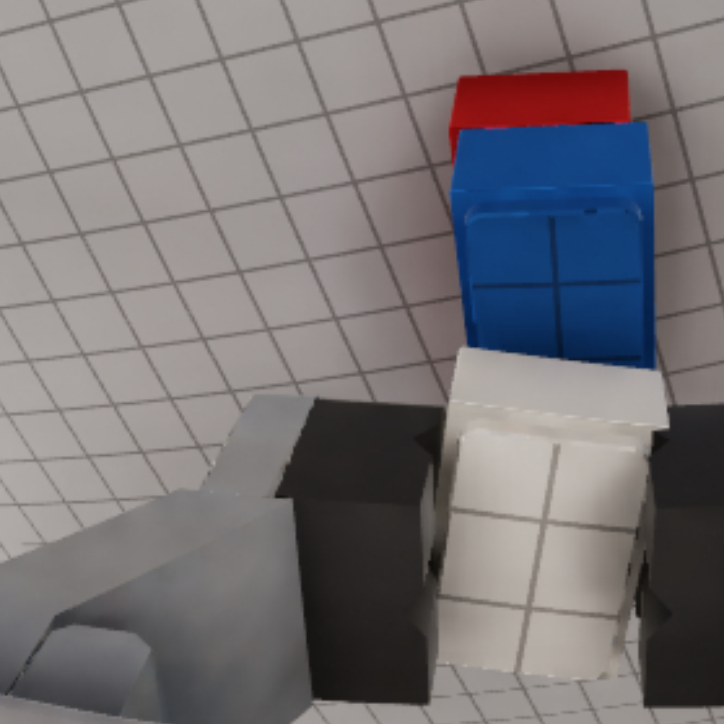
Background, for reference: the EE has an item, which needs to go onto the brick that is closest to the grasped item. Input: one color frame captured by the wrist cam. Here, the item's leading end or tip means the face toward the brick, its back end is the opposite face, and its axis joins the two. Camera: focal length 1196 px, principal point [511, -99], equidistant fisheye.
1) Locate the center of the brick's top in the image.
[565, 429]

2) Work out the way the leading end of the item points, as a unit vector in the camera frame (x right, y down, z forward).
[0.04, -0.05, 1.00]

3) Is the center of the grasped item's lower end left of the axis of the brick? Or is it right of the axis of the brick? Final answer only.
left

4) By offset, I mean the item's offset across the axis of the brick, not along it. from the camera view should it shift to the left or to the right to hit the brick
to the right

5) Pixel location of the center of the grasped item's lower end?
[539, 487]

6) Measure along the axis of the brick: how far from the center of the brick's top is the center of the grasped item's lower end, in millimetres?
7.4 mm

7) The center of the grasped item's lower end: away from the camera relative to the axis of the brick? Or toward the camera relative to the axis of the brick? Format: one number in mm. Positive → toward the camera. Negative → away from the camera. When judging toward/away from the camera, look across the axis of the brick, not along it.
0.3

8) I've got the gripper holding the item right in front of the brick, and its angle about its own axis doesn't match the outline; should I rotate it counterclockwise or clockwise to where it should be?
Rotate it 11° counterclockwise.

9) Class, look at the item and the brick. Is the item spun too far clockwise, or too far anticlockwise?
clockwise

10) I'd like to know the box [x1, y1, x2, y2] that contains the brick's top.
[459, 208, 646, 590]

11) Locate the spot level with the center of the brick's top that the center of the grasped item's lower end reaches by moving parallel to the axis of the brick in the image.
[542, 426]

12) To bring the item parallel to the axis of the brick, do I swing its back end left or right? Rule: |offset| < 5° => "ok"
ok

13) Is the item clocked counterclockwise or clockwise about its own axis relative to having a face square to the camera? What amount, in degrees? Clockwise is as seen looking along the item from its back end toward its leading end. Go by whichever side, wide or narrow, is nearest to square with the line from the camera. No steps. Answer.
6° clockwise

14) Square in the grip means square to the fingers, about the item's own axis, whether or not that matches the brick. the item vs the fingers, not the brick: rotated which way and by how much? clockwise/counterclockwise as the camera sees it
clockwise, 8°

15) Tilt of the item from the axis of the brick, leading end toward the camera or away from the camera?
away

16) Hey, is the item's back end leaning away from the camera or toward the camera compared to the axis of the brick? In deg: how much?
16° toward

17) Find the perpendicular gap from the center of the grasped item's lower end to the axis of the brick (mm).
1.9
